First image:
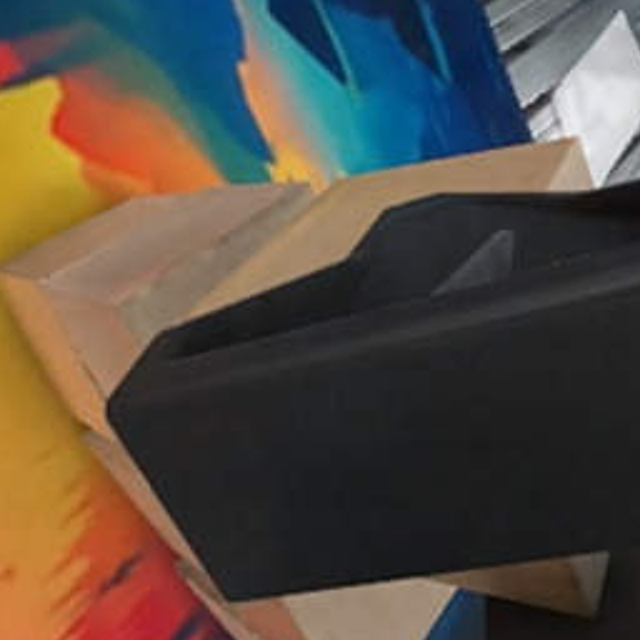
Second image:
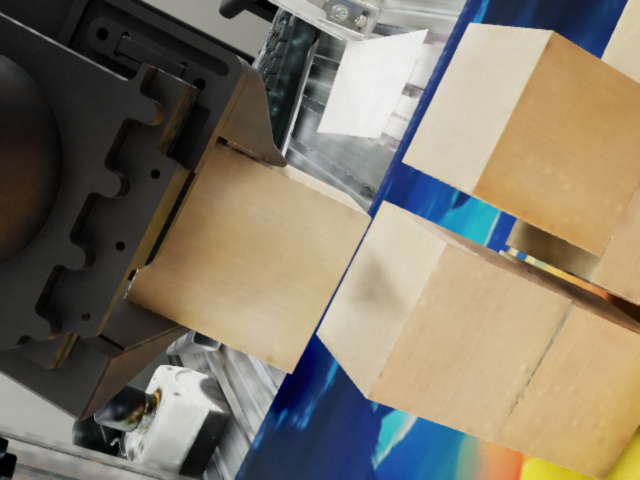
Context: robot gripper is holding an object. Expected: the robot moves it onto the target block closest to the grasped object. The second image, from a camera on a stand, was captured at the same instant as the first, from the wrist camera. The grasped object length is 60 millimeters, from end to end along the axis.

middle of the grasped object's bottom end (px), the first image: [322, 350]
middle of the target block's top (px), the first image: [276, 340]
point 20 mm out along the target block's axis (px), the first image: [324, 352]
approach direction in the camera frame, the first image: [-0.68, 0.03, 0.73]
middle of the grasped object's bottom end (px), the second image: [322, 278]
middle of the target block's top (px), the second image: [374, 292]
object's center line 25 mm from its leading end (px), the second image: [259, 247]
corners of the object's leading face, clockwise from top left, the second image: [349, 194], [372, 218], [291, 375], [281, 326]
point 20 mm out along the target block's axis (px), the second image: [329, 274]
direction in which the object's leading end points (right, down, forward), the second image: [0.89, 0.43, 0.17]
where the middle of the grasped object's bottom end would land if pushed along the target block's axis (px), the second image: [373, 298]
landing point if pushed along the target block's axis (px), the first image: [268, 337]
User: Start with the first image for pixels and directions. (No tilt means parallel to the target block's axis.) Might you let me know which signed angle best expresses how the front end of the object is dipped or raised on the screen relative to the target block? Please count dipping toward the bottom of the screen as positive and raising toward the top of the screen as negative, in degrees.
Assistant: +9.9°
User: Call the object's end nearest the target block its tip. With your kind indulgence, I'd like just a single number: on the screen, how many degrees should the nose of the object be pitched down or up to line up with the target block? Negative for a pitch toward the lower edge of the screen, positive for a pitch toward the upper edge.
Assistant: +9.9°
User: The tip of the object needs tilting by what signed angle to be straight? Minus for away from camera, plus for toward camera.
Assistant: -10.1°
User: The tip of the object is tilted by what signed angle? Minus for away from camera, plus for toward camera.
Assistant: +10.1°
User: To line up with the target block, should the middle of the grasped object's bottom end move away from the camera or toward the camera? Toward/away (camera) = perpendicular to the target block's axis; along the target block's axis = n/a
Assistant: away
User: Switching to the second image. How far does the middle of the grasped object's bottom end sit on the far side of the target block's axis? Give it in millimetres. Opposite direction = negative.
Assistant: -1.0
